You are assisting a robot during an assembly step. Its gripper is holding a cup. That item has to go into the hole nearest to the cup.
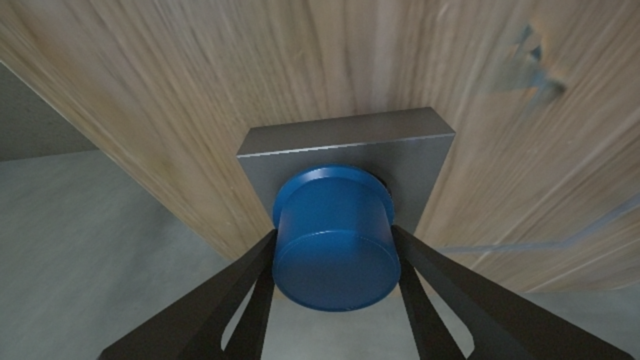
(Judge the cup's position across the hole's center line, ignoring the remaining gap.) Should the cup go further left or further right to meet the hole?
right

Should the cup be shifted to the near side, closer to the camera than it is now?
No

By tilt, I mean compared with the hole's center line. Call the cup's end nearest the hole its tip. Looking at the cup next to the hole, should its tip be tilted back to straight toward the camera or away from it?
Its tip should be tilted back toward the camera.
